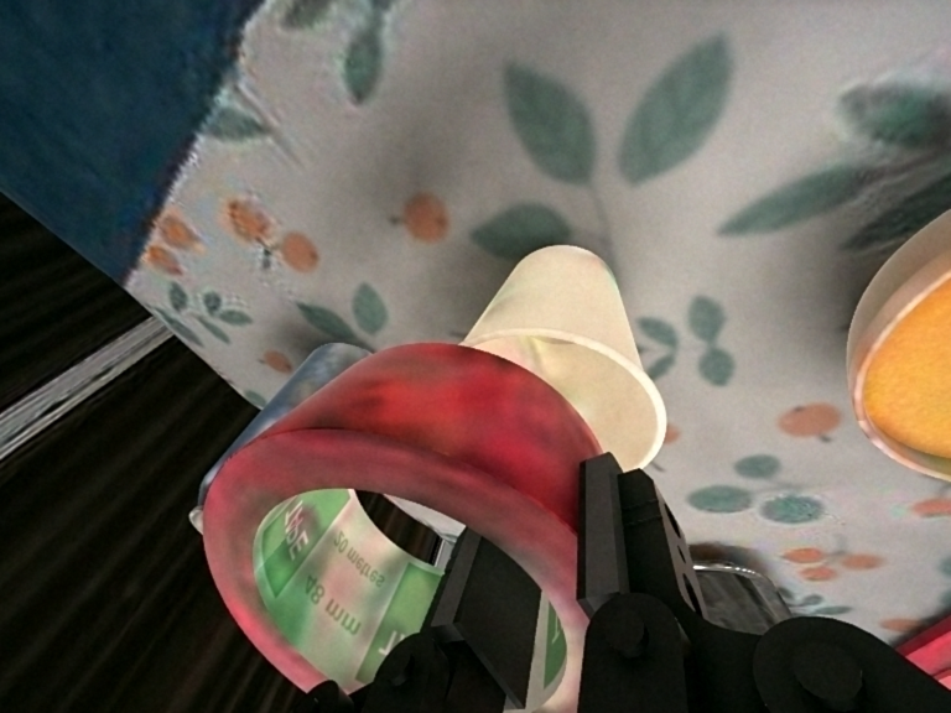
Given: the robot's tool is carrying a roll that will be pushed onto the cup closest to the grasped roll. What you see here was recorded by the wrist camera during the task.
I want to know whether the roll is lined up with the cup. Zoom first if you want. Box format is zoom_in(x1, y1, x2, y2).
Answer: zoom_in(220, 143, 790, 713)
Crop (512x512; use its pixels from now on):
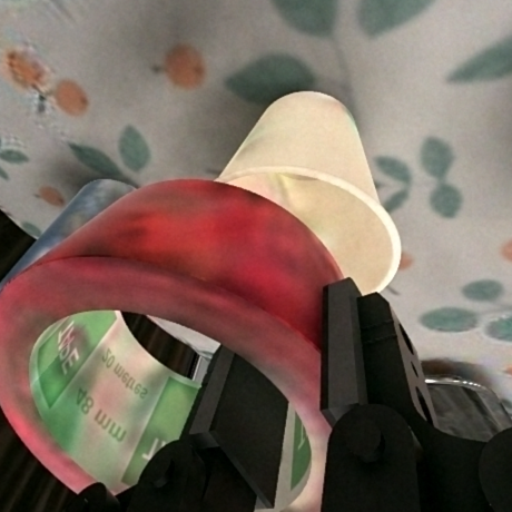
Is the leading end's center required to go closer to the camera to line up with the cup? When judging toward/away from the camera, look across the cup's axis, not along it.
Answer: Yes
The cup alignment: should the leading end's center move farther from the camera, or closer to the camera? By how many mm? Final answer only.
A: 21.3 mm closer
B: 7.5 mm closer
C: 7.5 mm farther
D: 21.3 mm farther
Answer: A
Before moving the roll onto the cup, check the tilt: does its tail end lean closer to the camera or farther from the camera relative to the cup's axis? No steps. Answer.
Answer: Closer
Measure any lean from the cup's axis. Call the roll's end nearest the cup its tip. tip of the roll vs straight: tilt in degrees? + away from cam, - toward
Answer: +18°
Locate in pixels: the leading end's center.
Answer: [207, 311]
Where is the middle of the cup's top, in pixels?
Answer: [285, 253]
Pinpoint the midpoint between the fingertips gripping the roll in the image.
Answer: [306, 341]
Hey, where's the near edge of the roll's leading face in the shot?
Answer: [237, 184]
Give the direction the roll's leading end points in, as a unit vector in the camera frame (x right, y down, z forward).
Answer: [0.25, -0.36, 0.90]
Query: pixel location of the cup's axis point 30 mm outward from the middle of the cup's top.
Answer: [272, 326]
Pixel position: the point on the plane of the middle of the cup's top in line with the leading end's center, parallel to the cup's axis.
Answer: [221, 270]
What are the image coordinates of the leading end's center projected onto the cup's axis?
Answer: [277, 298]
